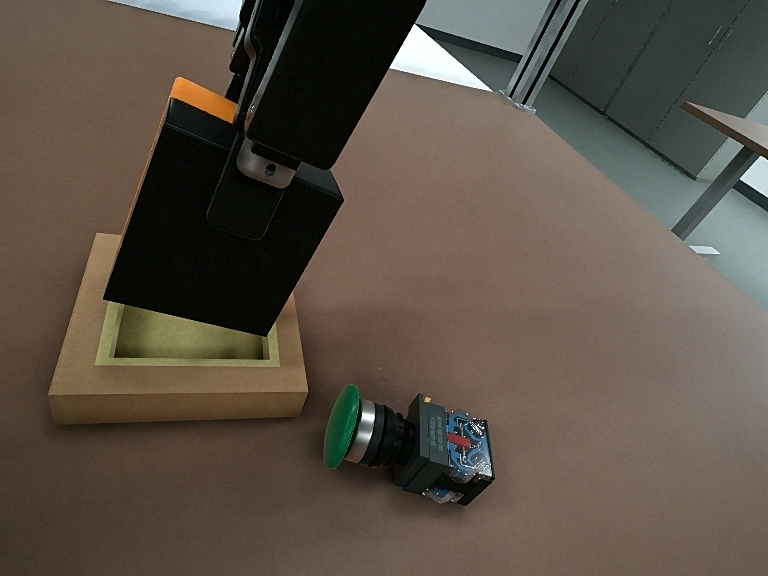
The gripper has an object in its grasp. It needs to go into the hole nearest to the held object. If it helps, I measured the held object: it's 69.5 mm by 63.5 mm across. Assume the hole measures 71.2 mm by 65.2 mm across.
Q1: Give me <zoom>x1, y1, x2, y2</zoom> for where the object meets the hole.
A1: <zoom>40, 140, 350, 450</zoom>
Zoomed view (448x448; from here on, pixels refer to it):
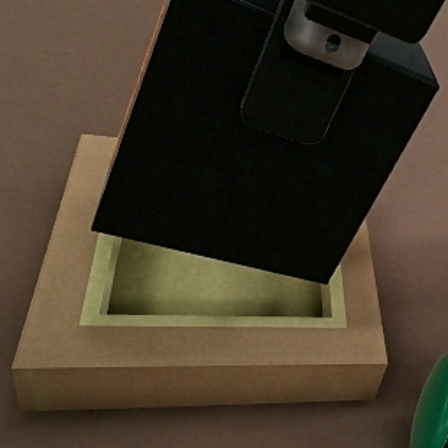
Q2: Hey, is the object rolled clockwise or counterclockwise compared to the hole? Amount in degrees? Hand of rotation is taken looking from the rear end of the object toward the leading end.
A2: 1.1 degrees clockwise
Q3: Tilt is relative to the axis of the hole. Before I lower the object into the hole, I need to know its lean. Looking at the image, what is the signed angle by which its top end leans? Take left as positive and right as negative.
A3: -14.1°
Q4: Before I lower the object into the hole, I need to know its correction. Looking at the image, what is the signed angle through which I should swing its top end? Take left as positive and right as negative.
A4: 14.1°
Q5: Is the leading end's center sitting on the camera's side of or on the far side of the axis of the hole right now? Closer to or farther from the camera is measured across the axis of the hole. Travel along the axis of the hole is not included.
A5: Camera's side
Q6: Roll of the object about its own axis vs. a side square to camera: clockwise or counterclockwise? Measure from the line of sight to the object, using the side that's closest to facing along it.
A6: Counterclockwise
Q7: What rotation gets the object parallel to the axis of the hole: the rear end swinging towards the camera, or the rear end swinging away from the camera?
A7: Towards
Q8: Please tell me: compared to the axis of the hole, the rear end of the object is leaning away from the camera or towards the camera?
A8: Away
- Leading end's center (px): (222, 200)
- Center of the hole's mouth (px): (226, 244)
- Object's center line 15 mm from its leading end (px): (237, 165)
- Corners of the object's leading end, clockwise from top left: (123, 118), (314, 177), (326, 286), (89, 232)
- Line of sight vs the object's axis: 55.6 degrees
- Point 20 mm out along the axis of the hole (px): (230, 203)
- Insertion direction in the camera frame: [-0.32, 0.72, 0.61]
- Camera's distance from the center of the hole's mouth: 26.4 cm
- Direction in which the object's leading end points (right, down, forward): [-0.51, 0.75, 0.42]
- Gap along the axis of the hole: 23.2 mm
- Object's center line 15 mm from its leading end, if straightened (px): (225, 165)
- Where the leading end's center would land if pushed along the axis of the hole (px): (217, 248)
